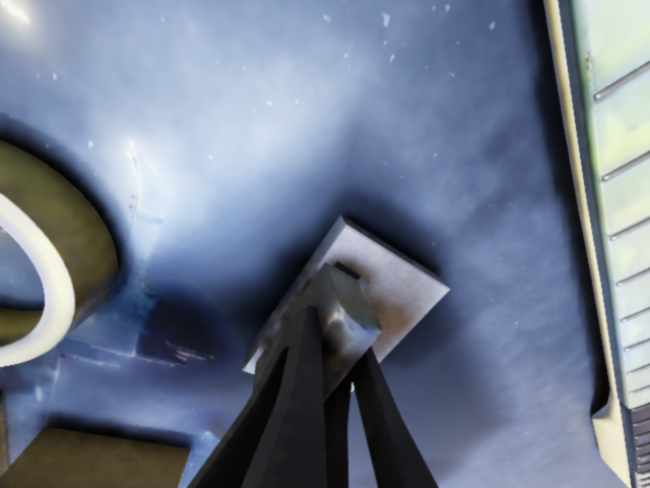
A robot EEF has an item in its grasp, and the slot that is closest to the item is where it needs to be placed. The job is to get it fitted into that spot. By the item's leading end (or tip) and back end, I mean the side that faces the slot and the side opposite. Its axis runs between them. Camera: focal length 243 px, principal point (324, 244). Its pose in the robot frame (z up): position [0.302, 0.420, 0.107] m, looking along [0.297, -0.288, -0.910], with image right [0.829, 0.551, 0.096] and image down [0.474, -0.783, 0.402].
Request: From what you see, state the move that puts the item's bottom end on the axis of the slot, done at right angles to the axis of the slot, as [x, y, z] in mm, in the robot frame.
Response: [5.9, 1.2, 0.0]
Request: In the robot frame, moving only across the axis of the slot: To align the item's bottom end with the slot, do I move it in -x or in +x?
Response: +x
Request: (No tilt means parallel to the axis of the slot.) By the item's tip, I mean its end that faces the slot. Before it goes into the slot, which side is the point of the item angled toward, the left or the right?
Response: It's angled toward the left.
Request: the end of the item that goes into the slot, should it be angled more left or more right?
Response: right
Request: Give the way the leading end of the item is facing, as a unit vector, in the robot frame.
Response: [-0.06, -0.03, -1.00]
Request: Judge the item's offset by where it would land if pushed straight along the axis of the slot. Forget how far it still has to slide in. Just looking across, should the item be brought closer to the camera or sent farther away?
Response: farther away
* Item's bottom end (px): (305, 322)
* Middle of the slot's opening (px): (317, 321)
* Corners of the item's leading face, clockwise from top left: (324, 261), (360, 280), (290, 372), (255, 362)
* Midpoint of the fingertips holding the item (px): (328, 319)
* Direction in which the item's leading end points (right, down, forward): [-0.17, -0.41, 0.90]
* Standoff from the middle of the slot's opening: 3.2 mm
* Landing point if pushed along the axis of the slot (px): (305, 318)
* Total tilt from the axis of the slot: 4 degrees
